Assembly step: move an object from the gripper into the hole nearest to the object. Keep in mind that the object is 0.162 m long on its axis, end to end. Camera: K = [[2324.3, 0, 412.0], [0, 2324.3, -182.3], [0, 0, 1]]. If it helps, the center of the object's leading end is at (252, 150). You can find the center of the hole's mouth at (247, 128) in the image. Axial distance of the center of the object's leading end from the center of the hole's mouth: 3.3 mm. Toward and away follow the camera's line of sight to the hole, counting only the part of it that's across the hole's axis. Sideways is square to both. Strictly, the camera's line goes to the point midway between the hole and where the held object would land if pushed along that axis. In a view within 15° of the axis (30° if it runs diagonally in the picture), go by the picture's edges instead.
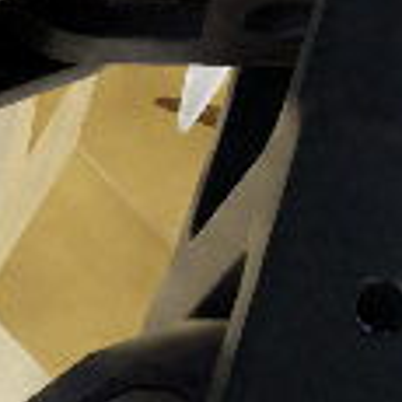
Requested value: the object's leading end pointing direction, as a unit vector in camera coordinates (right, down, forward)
[-0.30, 0.49, 0.82]
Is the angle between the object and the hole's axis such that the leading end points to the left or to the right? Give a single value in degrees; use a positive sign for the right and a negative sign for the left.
1.2
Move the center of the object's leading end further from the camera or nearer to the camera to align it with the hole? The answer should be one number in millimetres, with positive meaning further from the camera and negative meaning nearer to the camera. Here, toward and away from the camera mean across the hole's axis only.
4.8
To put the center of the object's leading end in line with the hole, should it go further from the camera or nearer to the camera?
further
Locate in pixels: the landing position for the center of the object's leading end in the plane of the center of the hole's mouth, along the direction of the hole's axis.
(242, 165)
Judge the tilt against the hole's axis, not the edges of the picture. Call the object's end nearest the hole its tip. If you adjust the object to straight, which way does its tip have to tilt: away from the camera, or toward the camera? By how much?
Toward the camera, 12.3 degrees
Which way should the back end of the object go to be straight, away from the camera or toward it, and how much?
Away from the camera, 12.3 degrees.
